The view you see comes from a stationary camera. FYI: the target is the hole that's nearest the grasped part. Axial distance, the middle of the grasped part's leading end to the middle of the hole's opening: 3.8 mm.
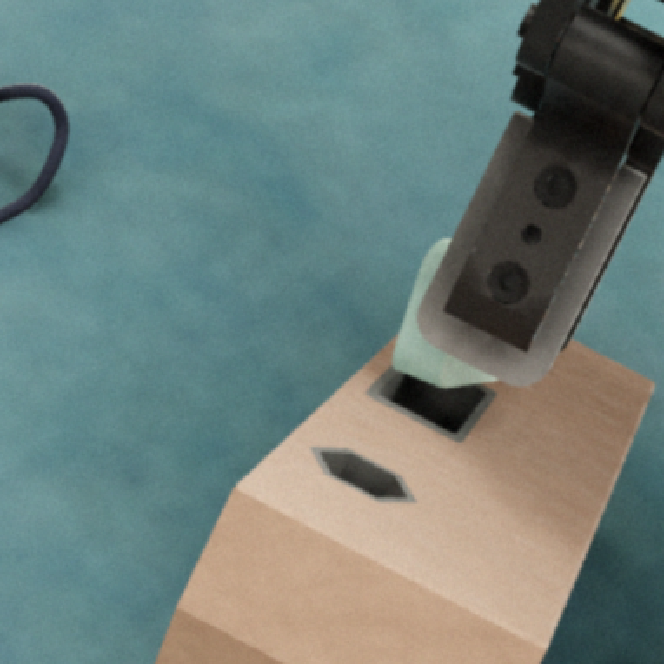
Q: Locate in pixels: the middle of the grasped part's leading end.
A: (447, 374)
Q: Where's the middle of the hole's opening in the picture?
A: (434, 393)
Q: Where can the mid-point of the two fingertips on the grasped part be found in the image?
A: (507, 308)
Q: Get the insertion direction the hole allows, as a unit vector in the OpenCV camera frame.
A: [-0.44, 0.87, 0.21]
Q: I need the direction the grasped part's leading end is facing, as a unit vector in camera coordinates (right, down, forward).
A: [-0.30, 0.95, 0.14]
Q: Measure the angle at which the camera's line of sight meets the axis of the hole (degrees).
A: 74.4
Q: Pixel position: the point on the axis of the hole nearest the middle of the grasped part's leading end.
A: (444, 372)
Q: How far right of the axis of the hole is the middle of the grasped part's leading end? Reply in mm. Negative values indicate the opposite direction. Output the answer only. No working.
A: 0.5
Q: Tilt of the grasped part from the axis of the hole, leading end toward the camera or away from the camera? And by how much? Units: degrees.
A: 4.5° toward
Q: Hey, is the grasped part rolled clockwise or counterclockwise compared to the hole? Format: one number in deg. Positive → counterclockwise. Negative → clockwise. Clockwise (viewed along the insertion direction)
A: -15.6
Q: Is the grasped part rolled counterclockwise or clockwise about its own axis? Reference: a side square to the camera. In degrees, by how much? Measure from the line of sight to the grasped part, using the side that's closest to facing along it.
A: 21.6° clockwise
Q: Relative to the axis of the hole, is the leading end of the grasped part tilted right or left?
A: Right
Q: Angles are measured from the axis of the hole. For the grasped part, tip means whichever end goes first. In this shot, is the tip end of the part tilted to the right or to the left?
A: It's tilted to the right.
